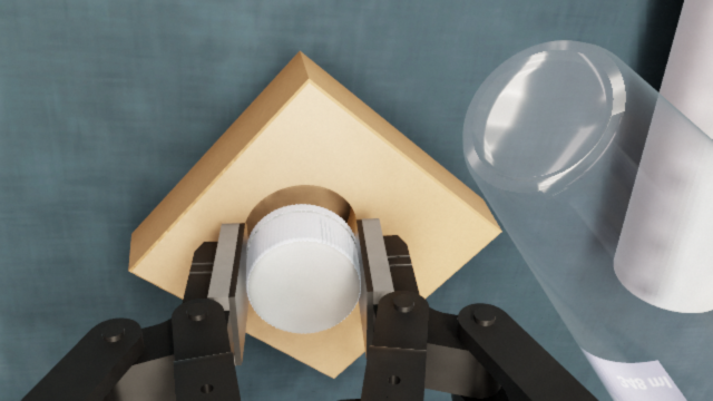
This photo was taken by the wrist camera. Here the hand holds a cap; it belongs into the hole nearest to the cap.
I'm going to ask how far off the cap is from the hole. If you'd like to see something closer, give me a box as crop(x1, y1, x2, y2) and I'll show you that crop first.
crop(140, 120, 360, 340)
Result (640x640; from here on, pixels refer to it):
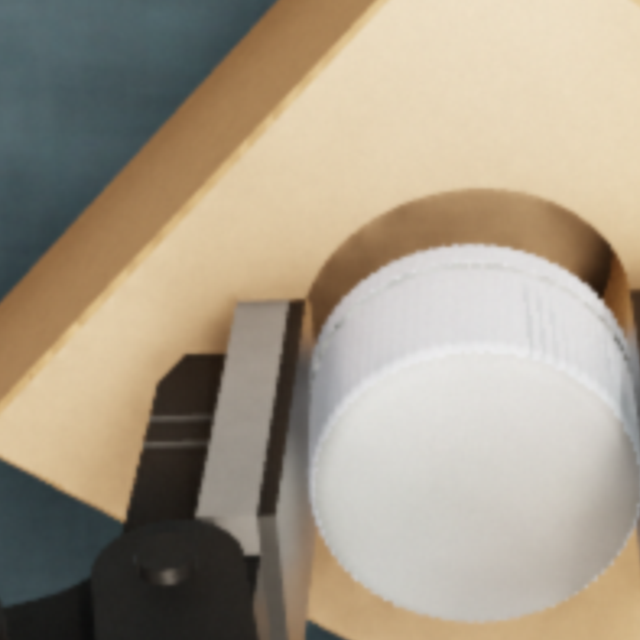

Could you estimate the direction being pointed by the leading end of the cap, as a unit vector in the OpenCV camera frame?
[-0.06, -0.47, 0.88]

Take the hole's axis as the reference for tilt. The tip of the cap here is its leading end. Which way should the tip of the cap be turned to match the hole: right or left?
Left

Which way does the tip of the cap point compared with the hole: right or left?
Right

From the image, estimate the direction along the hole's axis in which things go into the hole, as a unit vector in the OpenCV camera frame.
[-0.19, -0.56, 0.81]

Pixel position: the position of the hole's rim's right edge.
(631, 293)

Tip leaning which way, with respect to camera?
Away from the camera.

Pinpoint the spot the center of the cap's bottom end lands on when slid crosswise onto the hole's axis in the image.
(476, 367)

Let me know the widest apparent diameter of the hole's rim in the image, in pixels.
336

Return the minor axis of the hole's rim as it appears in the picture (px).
265

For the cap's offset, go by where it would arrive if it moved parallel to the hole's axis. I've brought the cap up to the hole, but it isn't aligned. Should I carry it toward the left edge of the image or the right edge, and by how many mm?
The right edge, 0.8 mm

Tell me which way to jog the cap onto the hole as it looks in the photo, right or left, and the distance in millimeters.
Right, 0.8 millimeters

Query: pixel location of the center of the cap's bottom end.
(472, 385)

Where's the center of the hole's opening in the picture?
(468, 329)

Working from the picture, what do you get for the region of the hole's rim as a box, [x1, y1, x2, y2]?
[300, 188, 632, 458]

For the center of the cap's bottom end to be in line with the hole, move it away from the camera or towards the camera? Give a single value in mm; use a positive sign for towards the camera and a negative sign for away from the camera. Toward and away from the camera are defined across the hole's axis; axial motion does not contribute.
2.2

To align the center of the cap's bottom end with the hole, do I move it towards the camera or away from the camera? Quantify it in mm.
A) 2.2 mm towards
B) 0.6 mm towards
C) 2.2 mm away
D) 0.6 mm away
A

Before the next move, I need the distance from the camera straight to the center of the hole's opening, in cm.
22.1 cm
